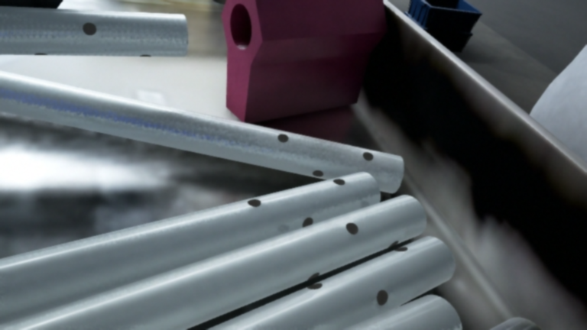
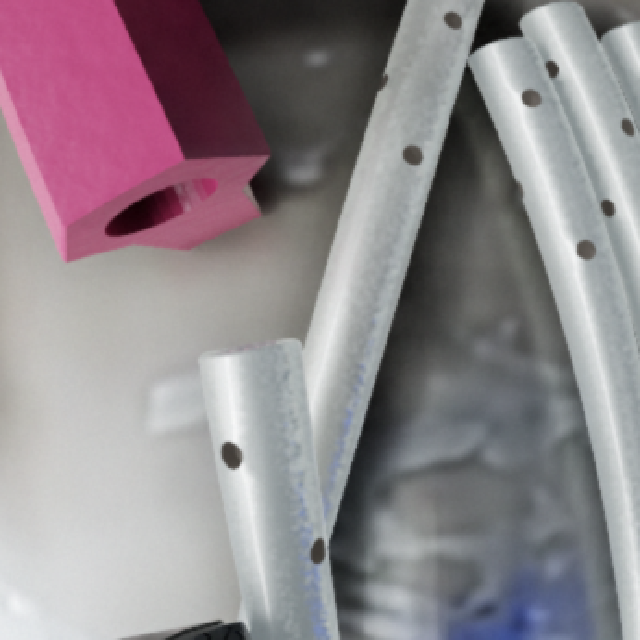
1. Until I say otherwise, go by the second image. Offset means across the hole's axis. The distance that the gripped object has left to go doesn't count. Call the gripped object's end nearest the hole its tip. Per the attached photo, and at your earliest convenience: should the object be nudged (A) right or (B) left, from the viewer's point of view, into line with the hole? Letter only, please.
B
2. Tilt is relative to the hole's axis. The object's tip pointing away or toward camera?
toward
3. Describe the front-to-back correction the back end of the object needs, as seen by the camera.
Leaning toward the camera
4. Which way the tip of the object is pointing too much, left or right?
It points too much to the right.
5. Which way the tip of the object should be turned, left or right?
It should be turned to the left.
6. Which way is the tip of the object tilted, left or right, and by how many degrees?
Right, 15 degrees
